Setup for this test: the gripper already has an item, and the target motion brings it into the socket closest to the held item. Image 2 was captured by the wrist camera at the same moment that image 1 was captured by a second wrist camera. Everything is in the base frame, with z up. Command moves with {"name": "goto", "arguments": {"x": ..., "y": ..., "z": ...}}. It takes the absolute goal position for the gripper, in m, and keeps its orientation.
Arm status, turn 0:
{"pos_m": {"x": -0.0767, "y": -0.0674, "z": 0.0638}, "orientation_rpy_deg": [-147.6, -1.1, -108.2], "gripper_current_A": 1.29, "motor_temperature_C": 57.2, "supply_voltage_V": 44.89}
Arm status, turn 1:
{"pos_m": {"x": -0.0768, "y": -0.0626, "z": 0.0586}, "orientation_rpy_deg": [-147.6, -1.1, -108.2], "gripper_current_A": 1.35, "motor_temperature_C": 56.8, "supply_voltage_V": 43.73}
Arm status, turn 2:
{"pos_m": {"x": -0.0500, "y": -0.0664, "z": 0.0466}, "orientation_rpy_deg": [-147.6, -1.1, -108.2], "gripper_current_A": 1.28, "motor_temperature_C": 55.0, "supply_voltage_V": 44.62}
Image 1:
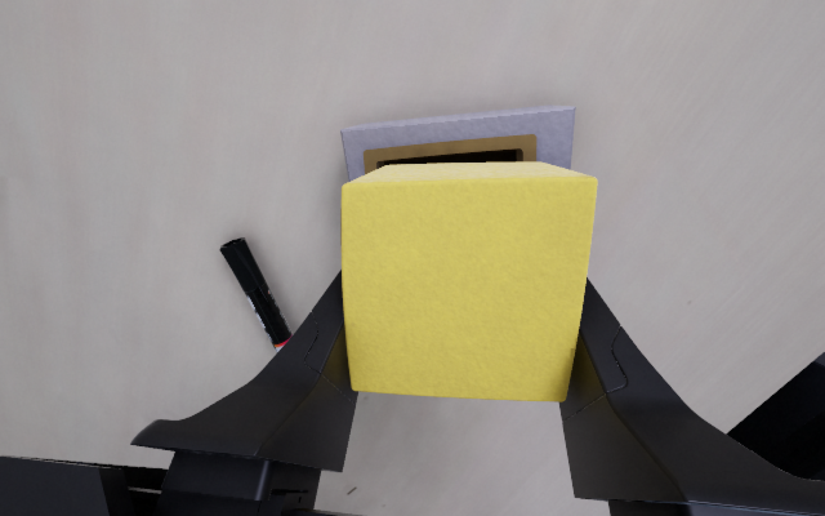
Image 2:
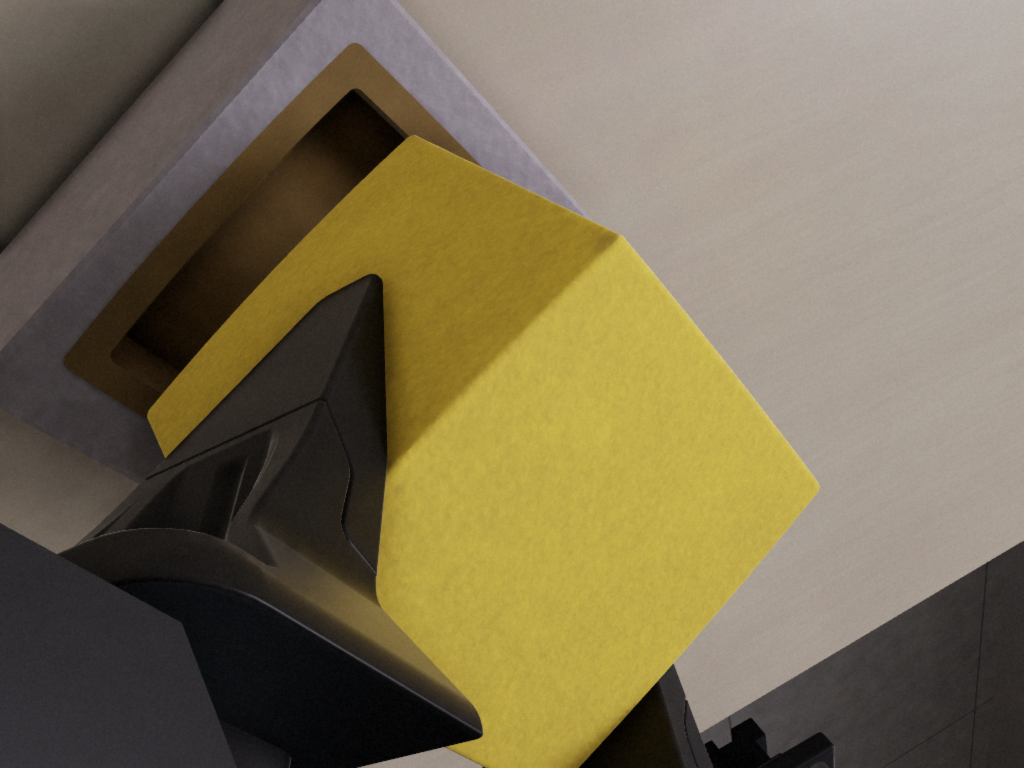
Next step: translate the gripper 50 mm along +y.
{"name": "goto", "arguments": {"x": -0.0500, "y": -0.0164, "z": 0.0466}}
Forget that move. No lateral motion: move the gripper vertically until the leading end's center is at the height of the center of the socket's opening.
{"name": "goto", "arguments": {"x": -0.0500, "y": -0.0664, "z": 0.0299}}
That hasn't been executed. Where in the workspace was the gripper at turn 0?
{"x": -0.0767, "y": -0.0674, "z": 0.0638}
